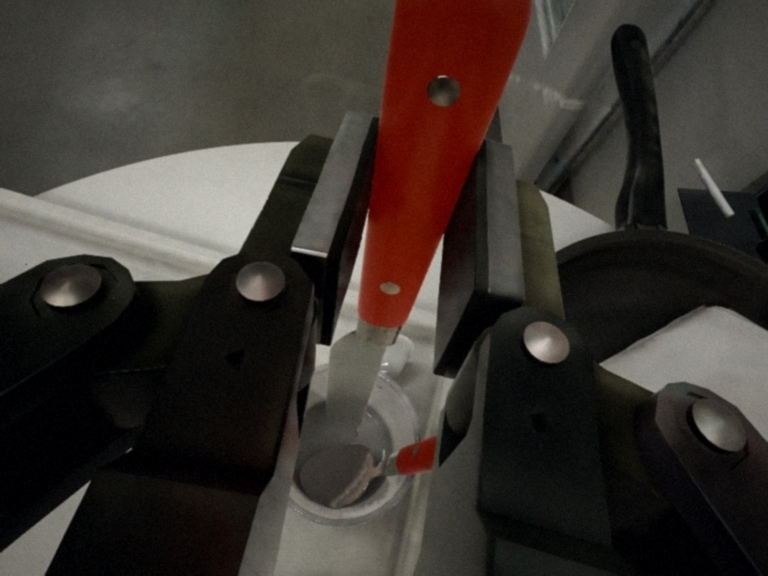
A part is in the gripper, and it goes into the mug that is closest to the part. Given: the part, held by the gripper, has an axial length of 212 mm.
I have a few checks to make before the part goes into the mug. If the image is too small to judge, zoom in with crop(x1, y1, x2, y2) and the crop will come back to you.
crop(180, 260, 480, 560)
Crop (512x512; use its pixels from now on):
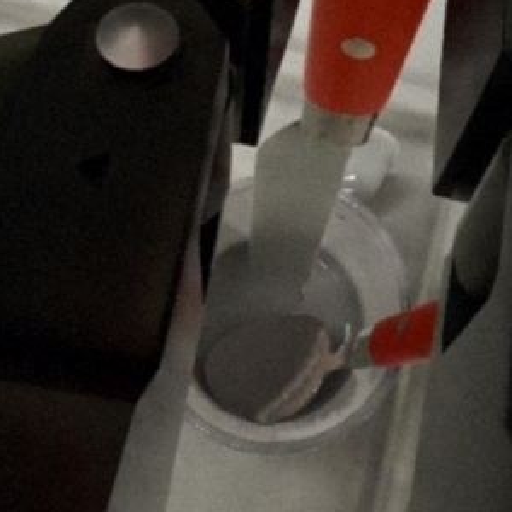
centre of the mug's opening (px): (279, 305)
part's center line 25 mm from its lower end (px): (289, 272)
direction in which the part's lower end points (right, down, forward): [-0.14, 0.53, 0.83]
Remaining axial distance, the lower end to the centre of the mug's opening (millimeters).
Unclear from nearly end-on: roughly 0 to 17 mm. A look from the side would settle it.
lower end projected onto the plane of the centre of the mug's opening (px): (281, 303)
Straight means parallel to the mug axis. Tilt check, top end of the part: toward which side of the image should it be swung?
Left
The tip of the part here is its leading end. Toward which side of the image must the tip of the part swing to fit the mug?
Right
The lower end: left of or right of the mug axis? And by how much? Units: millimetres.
0.6 mm right
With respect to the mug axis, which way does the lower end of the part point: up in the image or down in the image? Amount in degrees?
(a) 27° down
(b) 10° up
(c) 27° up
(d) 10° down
d
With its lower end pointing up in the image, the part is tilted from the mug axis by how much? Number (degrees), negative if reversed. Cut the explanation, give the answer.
-10
